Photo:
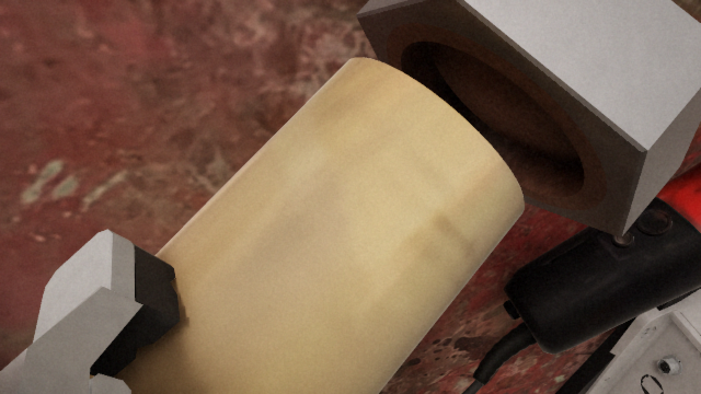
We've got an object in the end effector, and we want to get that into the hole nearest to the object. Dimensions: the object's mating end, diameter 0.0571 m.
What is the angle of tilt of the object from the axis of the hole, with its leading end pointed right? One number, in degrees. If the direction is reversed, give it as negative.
0
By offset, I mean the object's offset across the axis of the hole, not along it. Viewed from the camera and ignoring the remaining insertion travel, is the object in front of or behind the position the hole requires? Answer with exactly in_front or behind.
in_front
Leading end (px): (431, 139)
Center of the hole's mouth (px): (484, 124)
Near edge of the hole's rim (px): (522, 88)
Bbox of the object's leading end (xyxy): [347, 54, 527, 214]
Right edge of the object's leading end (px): (519, 214)
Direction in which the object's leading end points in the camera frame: [0.67, -0.74, 0.06]
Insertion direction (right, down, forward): [0.66, -0.75, 0.06]
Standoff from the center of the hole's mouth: 14.5 mm
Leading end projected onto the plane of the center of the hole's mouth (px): (469, 96)
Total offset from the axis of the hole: 11.3 mm
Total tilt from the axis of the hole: 1 degree
